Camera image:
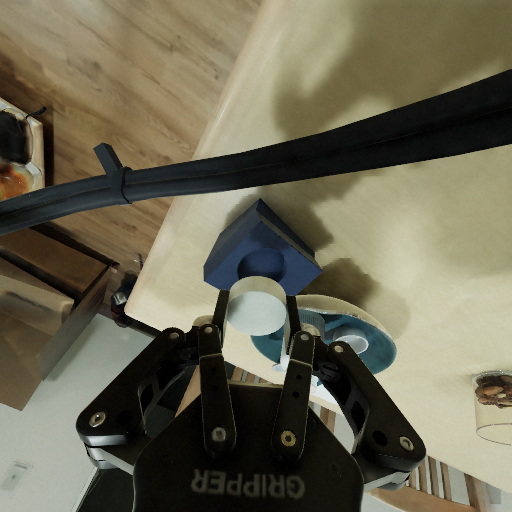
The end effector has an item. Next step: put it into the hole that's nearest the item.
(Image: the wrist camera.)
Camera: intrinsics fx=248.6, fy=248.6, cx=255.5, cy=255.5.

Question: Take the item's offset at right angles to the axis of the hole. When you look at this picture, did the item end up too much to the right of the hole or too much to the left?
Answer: left
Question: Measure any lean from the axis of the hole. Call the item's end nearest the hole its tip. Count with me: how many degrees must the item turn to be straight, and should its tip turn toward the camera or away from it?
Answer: 4 degrees, toward the camera.
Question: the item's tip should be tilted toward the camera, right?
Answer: yes
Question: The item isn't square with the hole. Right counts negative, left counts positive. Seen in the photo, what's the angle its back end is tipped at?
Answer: 12°
